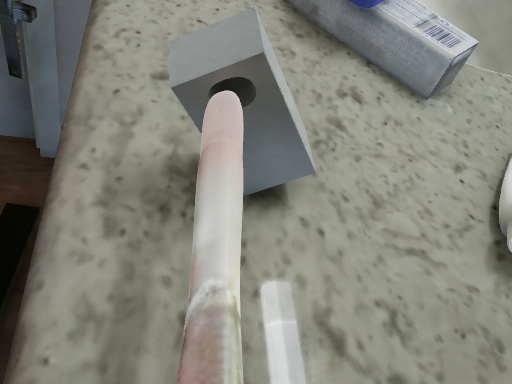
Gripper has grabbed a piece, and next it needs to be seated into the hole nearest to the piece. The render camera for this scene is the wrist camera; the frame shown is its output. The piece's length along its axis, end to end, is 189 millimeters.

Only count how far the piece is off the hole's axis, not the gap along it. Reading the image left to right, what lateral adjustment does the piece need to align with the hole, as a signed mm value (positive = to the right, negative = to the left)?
+2 mm
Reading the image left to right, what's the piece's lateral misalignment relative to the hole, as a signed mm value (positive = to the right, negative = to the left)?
-2 mm
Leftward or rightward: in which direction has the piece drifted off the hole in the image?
Leftward
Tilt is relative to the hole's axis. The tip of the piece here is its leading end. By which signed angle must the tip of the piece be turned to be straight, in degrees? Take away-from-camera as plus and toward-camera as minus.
-5°
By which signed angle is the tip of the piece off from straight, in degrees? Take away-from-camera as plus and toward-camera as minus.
+5°
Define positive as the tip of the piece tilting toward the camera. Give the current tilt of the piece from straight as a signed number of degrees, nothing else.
-5
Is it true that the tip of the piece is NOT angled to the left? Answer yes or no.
yes
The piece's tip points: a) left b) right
b
